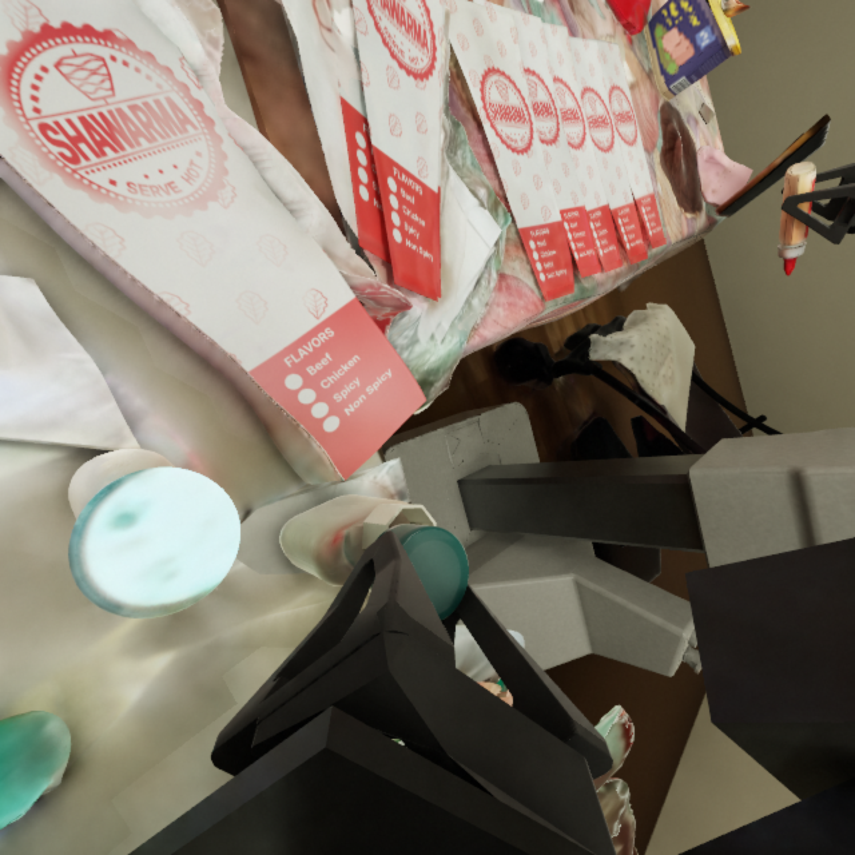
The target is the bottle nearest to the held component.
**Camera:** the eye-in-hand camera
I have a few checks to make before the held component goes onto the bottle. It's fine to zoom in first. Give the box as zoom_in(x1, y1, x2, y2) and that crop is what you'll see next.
zoom_in(270, 440, 520, 690)
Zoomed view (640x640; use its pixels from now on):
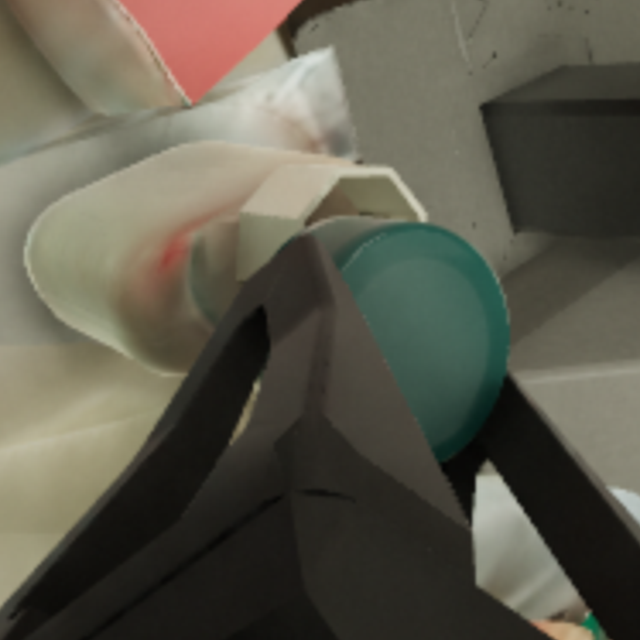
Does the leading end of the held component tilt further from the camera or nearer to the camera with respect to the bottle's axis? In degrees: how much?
further, 8°
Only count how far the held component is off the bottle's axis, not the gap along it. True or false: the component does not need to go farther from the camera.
False
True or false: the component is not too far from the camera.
True
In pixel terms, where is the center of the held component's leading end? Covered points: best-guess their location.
[346, 327]
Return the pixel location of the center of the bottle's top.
[363, 250]
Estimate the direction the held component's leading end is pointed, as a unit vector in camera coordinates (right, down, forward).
[-0.52, 0.14, 0.84]
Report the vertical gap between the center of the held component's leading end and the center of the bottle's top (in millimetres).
4.9 mm
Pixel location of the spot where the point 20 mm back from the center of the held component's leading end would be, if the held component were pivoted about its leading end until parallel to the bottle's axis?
[426, 345]
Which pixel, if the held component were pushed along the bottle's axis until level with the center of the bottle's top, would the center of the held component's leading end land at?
[328, 323]
